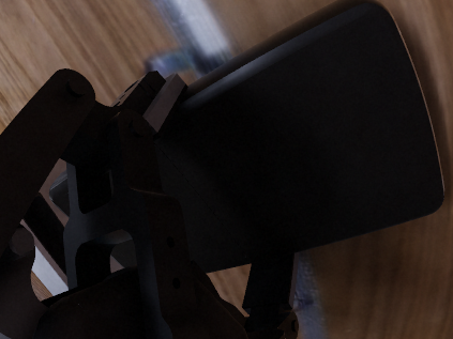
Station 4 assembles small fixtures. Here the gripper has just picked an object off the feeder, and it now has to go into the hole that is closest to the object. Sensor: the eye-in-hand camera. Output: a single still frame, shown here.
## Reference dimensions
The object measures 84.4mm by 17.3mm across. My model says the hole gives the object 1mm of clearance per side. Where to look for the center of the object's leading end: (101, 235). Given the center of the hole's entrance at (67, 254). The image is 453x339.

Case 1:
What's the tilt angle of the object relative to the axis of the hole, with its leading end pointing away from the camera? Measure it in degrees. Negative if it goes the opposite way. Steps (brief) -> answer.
Leading end at (101, 235)
50 mm back along its center line: (165, 209)
If it were straight, that would be at (171, 227)
The difference has a component of 2.8 px closer to the camera
At about 1.25 px/mm, that's 2.8 / 1.25 = 2.2 mm
Its tail end leans asin(2.2 / 50) = 3° that way, so its leading end points farther from the camera
So: +3

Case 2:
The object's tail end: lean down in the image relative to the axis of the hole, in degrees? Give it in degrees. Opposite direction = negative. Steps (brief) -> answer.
Leading end at (101, 235)
50 mm back along its center line: (165, 209)
If it were straight, that would be at (171, 227)
The difference has a component of 17.8 px up in the image
At about 2.11 px/mm, that's 17.8 / 2.11 = 8.4 mm
Its tail end leans asin(8.4 / 50) = 10° that way, so its leading end points down in the image
So: -10

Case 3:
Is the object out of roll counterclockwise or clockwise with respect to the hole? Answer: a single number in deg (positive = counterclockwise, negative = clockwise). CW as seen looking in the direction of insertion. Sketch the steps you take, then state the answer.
Across its leading end, its midline runs from (53, 190) to (142, 274)
Matched to the hole, that would run from (58, 184) to (139, 280)
So it's rolled about 8° counterclockwise
So: +8

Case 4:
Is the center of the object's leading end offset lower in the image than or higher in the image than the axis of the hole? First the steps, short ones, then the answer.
Leading end at (101, 235), hole at (67, 254)
Gap along the axis ≈ 33.4 mm
Pushed straight in, it lands at (67, 239)
Its miss has a component of 15.7 px up in the image
Scale that way ≈ 1.53 px/mm
Offset = 15.7 / 1.53 = 10.3 mm
So: higher

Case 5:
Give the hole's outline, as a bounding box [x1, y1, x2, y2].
[18, 193, 109, 309]

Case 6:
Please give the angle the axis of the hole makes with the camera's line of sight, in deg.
36

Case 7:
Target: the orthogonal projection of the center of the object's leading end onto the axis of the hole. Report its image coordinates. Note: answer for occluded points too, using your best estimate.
(101, 253)

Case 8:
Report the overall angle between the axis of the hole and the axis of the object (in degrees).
10
